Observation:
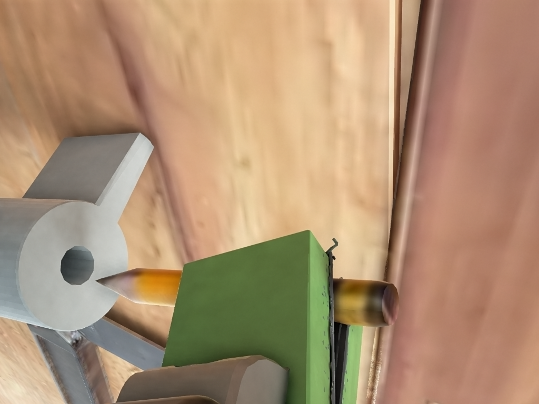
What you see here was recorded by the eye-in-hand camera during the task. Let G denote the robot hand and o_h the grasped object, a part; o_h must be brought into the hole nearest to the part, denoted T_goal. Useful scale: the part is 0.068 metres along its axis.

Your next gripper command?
Swing the part's tail end 3 degrees down in the image, pivoting on its leading end. Move the part 2.7 mm up in the image and 2.0 mm toward the camera. Then guide it straight in.
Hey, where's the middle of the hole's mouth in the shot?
(77, 265)
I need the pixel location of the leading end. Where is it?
(95, 280)
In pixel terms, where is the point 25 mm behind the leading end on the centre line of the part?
(181, 287)
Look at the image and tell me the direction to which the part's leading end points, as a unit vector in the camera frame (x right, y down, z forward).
[-0.82, 0.02, 0.57]
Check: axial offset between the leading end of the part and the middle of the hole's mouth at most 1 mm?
No
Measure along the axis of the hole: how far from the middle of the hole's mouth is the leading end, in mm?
4.3 mm
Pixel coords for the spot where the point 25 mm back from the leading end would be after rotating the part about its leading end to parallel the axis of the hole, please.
(178, 293)
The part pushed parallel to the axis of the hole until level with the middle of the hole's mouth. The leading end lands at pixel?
(83, 278)
